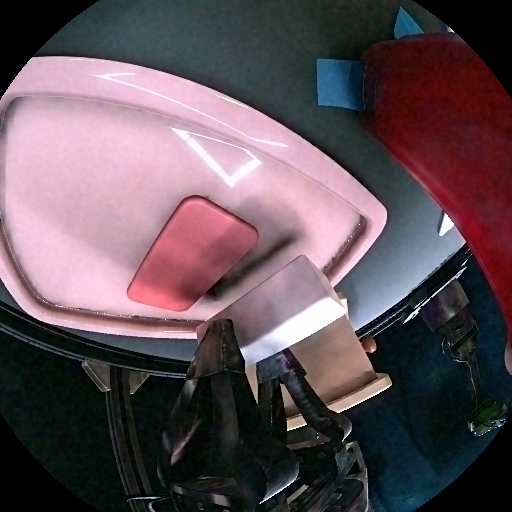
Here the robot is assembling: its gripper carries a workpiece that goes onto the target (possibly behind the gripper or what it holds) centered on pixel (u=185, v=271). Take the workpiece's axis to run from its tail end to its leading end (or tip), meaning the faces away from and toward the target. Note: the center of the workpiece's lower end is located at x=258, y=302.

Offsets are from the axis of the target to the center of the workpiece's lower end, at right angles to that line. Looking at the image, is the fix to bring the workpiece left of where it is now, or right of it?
The fix is to bring it left.

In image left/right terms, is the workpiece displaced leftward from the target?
No

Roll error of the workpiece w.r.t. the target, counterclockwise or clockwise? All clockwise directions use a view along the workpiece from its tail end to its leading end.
Clockwise

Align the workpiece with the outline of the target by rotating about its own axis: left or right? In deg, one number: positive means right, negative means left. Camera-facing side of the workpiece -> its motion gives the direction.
-7

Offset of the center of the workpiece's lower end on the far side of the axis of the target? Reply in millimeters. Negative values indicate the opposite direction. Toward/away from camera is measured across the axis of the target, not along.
18.3

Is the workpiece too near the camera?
No

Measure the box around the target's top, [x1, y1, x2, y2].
[123, 191, 266, 314]

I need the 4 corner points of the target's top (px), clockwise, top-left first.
x=190, y=191, x=266, y=236, x=185, y=314, x=123, y=300

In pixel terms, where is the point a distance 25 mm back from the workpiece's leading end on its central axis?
x=273, y=344

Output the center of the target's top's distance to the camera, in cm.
10.6 cm

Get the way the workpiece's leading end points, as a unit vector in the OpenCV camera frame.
[-0.28, -0.70, 0.66]

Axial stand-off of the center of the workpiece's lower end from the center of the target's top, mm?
17.1 mm

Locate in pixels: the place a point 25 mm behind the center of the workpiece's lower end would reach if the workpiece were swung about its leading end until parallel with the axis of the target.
x=274, y=344

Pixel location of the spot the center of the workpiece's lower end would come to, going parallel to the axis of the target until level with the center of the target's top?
x=249, y=277

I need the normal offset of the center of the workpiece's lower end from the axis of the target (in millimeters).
37.9 mm
